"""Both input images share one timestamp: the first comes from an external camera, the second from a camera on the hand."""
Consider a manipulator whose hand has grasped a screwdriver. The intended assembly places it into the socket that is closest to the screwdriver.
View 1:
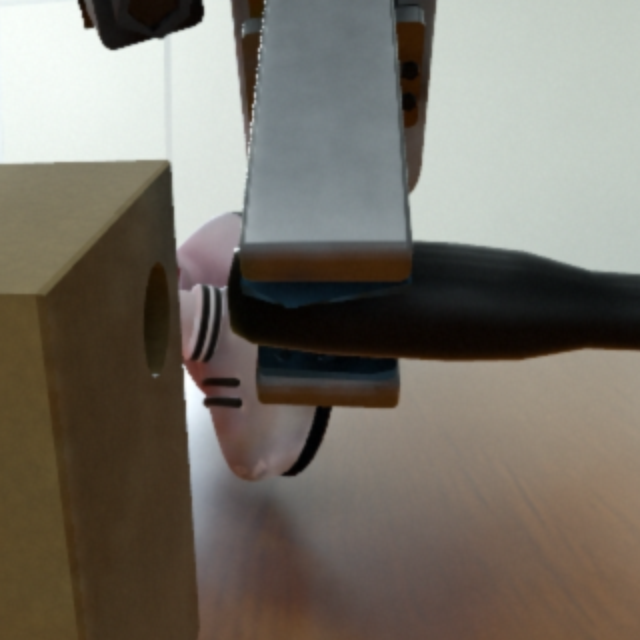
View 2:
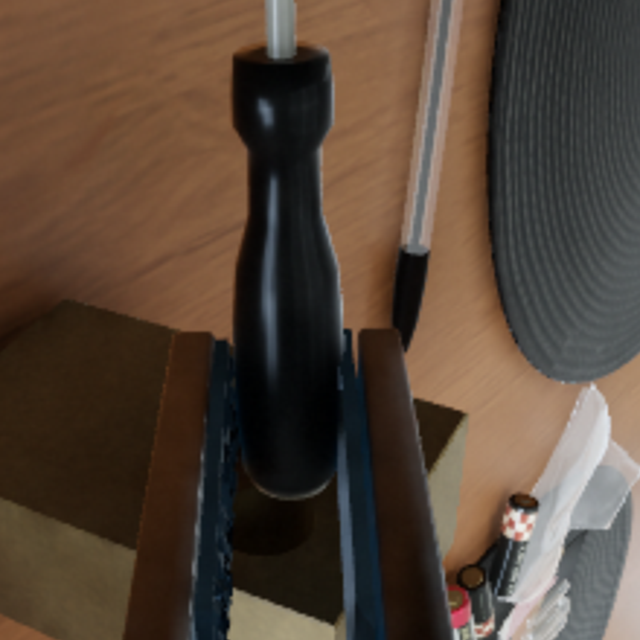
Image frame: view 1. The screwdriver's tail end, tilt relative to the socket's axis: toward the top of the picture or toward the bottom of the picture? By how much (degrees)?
2° down
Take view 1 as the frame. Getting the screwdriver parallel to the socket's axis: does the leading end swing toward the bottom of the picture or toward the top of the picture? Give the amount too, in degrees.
2° down
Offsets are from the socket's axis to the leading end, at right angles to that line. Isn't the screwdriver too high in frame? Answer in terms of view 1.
Yes
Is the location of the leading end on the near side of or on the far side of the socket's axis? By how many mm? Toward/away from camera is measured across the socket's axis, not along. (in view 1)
1.8 mm to the near side
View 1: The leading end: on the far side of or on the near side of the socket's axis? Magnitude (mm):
1.8 mm to the near side
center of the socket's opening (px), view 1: (157, 319)
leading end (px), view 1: (227, 289)
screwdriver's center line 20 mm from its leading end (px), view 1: (379, 297)
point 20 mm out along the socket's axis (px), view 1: (301, 322)
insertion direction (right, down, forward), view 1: [-0.97, -0.01, 0.25]
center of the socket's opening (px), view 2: (265, 519)
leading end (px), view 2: (291, 480)
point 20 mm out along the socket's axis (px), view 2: (262, 421)
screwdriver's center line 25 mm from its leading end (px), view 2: (288, 339)
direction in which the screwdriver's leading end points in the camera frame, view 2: [0.03, 0.81, 0.59]
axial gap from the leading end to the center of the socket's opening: 10.2 mm
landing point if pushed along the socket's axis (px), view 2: (292, 529)
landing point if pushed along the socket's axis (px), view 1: (155, 288)
